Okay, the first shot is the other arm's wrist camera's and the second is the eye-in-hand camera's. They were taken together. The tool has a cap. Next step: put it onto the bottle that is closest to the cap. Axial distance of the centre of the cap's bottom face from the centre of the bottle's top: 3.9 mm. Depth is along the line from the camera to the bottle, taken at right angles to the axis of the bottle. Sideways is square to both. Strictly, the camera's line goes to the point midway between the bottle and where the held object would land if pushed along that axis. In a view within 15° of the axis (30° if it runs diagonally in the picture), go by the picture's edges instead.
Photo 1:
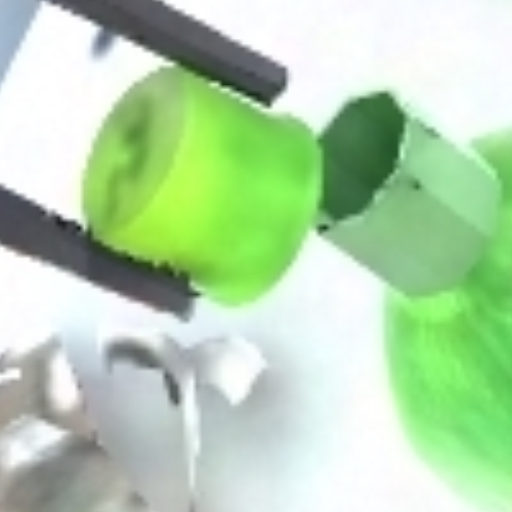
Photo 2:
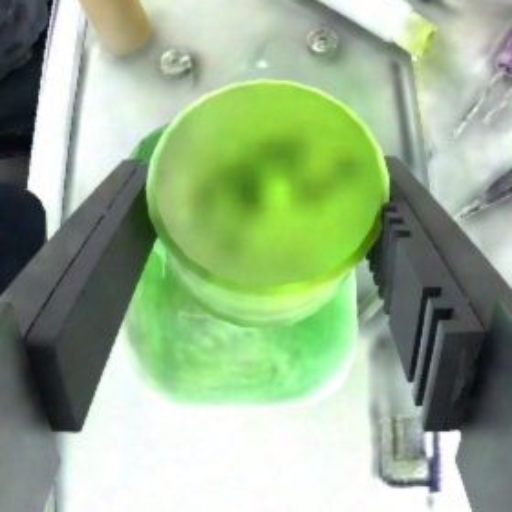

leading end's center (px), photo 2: (260,233)
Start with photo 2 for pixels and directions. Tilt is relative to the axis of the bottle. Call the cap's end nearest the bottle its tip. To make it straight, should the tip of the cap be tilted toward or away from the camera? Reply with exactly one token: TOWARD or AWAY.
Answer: TOWARD
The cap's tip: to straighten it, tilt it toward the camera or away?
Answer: Toward, by 2.5°.
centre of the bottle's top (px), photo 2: (185,176)
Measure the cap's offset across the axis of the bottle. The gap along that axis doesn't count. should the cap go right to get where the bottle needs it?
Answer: no
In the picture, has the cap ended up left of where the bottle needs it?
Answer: No
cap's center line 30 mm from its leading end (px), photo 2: (256,173)
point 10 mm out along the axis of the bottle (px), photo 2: (175,155)
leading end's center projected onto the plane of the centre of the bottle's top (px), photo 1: (273,222)
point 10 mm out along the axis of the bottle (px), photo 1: (320,132)
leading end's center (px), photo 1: (260,213)
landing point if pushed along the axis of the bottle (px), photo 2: (262,239)
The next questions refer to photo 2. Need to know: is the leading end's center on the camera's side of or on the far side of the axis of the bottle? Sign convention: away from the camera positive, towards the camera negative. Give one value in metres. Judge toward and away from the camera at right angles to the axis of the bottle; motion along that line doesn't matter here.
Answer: -0.0197
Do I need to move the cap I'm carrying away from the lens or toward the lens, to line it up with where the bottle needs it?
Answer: I need to move it away from the lens.
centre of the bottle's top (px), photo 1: (353,157)
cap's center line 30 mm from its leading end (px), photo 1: (152,150)
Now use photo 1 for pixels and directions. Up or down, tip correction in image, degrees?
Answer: Down 4.0°
